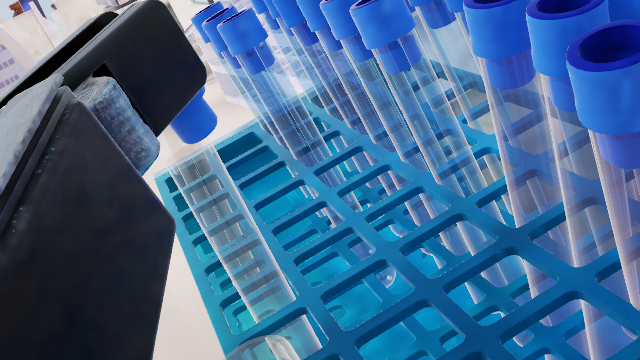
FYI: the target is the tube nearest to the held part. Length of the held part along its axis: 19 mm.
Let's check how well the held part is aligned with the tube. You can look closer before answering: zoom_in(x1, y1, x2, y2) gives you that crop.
zoom_in(140, 60, 270, 190)
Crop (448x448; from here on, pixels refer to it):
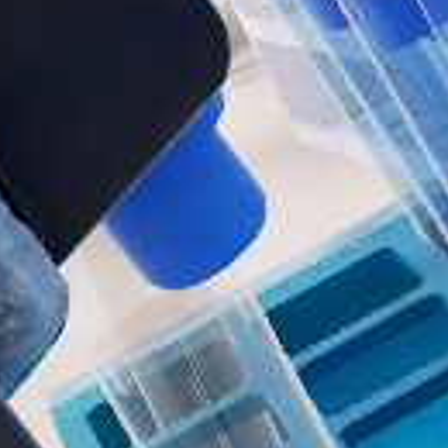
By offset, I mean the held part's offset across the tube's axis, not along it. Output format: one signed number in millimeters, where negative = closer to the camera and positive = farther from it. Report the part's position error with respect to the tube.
1.5
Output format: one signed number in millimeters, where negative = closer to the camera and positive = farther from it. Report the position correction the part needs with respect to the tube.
-1.5
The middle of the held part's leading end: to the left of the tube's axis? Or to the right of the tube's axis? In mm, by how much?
Right, 5.1 mm
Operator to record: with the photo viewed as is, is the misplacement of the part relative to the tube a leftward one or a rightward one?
Rightward
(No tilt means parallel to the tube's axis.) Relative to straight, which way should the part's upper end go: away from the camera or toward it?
Its upper end should go away from the camera.
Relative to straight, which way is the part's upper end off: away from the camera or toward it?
Its upper end is off toward the camera.
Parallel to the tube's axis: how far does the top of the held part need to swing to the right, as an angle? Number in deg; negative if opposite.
9
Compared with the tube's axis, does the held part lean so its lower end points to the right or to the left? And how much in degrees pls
Right, 9°
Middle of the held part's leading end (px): (212, 245)
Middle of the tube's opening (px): (164, 317)
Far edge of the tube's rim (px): (154, 298)
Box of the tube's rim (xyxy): [97, 277, 231, 358]
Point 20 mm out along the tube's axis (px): (14, 52)
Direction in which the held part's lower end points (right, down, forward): [0.50, 0.70, 0.51]
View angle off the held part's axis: 67°
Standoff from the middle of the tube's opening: 2.3 mm
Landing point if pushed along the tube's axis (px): (228, 274)
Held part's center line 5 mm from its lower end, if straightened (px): (177, 181)
